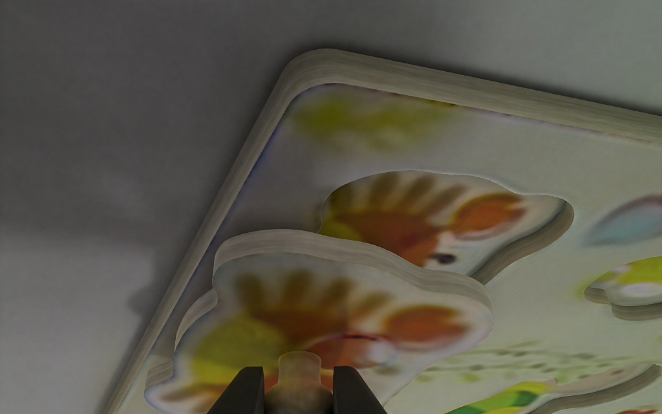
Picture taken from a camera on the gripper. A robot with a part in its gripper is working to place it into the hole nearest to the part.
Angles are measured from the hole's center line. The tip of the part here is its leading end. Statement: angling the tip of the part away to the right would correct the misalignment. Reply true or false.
false
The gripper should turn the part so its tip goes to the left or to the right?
So the tip goes to the left.
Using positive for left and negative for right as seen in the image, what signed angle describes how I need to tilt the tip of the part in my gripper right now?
7°
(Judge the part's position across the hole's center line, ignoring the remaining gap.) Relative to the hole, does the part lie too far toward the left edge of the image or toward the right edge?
It lies too far toward the left edge.
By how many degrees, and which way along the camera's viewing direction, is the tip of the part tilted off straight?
6° away from the camera
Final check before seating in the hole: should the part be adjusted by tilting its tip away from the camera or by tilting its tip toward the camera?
It should be adjusted by tilting its tip 6° toward the camera.
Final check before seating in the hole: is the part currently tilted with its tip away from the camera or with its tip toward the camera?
It is tilted with its tip 6° away from the camera.
